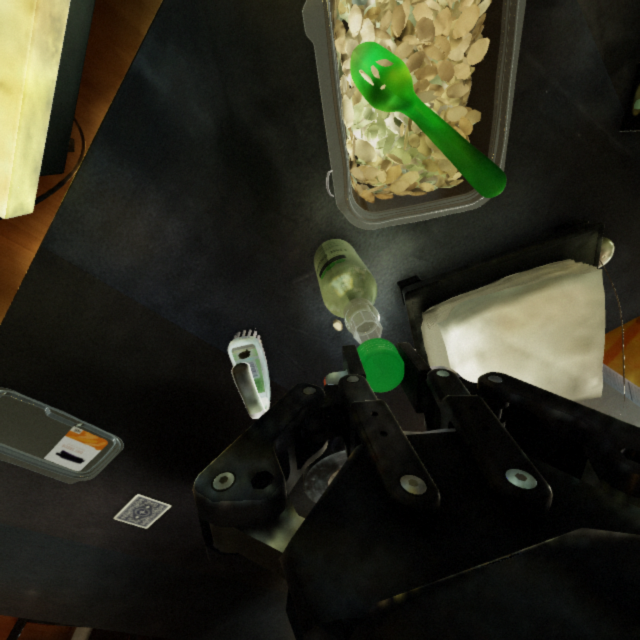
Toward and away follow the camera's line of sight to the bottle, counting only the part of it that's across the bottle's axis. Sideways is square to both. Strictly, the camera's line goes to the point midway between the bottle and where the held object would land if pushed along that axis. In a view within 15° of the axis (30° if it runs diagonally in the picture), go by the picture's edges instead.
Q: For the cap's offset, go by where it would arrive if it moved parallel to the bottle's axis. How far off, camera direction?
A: 4.3 mm too close to the camera.

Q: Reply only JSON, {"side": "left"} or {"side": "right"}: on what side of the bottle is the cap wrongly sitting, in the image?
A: {"side": "left"}

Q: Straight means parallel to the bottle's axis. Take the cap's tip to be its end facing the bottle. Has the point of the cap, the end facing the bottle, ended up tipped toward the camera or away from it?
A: Away from it
